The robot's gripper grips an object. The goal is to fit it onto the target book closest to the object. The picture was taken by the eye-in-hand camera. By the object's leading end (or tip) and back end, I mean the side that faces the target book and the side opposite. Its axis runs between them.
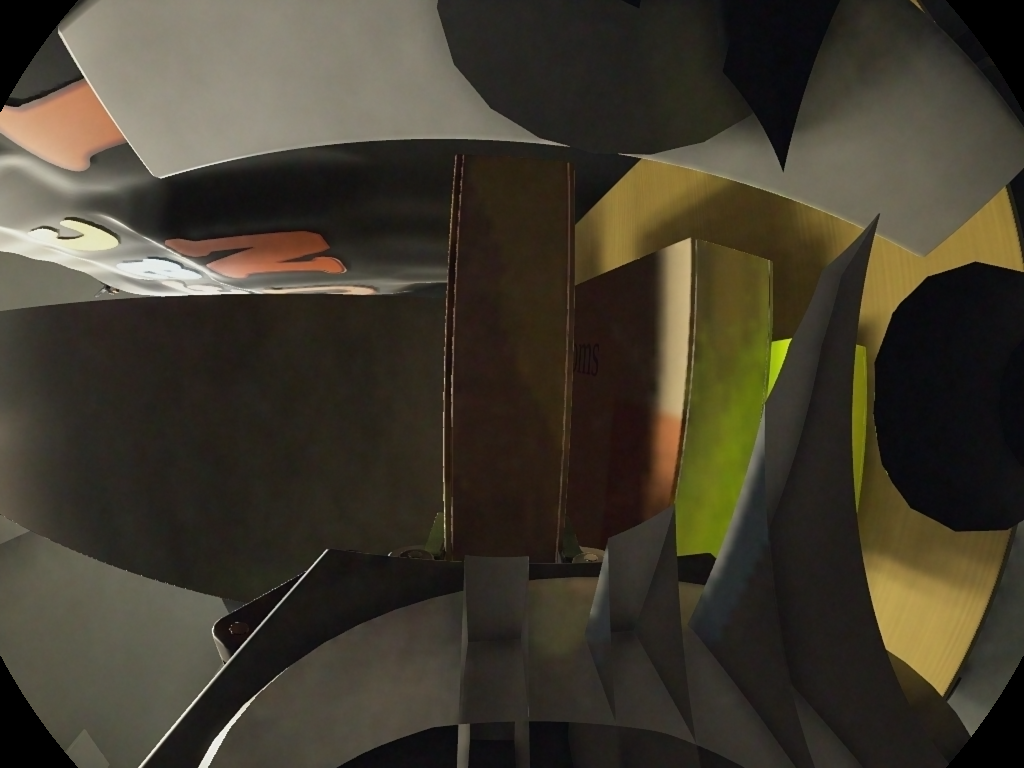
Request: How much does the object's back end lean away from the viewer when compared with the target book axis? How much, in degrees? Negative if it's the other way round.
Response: +5
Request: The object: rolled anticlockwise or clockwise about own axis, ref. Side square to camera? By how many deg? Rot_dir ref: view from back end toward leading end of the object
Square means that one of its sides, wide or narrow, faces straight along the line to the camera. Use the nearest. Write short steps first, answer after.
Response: Across its leading end, its midline runs from (519, 665) to (535, 233)
Square to the camera, that would run from (528, 701) to (524, 262)
So it's rolled about 18° clockwise
Answer: 18° clockwise
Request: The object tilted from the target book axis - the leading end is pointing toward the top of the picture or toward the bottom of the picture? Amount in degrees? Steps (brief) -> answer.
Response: Leading end at (527, 481)
30 mm back along its center line: (473, 481)
If it were straight, that would be at (473, 481)
The difference has a component of 0.3 px toward the bottom of the picture
At about 1.84 px/mm, that's 0.3 / 1.84 = 0.2 mm
Its back end leans asin(0.2 / 30) = 0° that way
Answer: 0°
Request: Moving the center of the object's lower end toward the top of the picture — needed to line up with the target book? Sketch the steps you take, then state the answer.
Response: Leading end at (527, 481), target book at (577, 502)
Gap along the axis ≈ 25.2 mm
Pushed straight on, it lands at (571, 481)
Its miss has a component of 21.8 px toward the top of the picture
Scale that way ≈ 1.8 px/mm
Offset = 21.8 / 1.8 = 12.1 mm
Answer: No
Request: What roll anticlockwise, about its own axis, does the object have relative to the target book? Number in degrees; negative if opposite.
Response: +1
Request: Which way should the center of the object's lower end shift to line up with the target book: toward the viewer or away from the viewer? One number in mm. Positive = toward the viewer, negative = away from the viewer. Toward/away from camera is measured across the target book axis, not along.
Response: +9.9
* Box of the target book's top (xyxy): [527, 235, 691, 762]
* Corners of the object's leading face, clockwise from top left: (574, 162), (539, 763), (507, 599), (516, 267)
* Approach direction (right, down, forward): [0.98, 0.05, 0.18]
